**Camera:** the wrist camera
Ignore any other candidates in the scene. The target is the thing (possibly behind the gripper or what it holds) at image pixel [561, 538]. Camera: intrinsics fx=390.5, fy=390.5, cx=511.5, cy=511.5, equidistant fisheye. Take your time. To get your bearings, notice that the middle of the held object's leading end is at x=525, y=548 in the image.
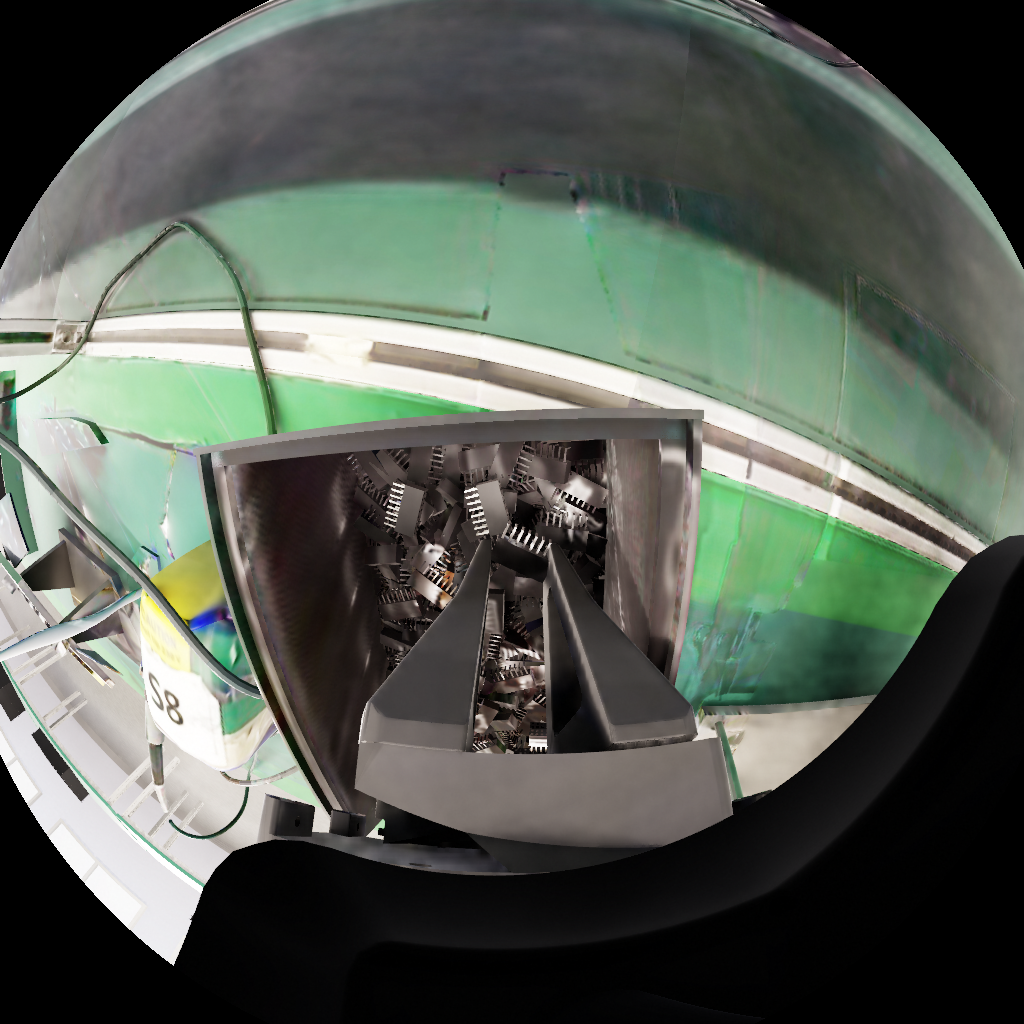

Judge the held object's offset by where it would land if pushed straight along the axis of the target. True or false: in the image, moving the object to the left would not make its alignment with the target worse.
False

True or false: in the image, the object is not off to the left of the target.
False

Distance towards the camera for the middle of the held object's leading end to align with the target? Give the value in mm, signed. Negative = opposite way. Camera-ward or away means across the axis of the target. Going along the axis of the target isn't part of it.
-2

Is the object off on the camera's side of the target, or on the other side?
the camera's side

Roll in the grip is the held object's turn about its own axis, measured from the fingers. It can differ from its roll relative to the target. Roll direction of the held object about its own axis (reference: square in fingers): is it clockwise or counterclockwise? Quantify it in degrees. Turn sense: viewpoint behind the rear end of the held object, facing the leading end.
20 deg clockwise

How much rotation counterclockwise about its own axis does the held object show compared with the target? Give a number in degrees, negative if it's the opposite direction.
-19

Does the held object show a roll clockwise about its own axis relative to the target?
Yes

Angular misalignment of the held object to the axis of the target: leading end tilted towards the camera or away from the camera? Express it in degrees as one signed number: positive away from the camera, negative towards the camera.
-1
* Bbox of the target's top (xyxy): [534, 524, 589, 552]
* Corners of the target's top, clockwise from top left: x=536, y=524, x=589, y=531, x=585, y=552, x=534, y=545
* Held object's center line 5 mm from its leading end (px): x=524, y=554
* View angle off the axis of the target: 18 deg
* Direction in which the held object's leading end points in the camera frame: [0.09, -0.27, 0.96]
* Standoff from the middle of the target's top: 19 mm
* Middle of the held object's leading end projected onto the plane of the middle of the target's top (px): x=528, y=532
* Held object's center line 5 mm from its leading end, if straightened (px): x=524, y=553
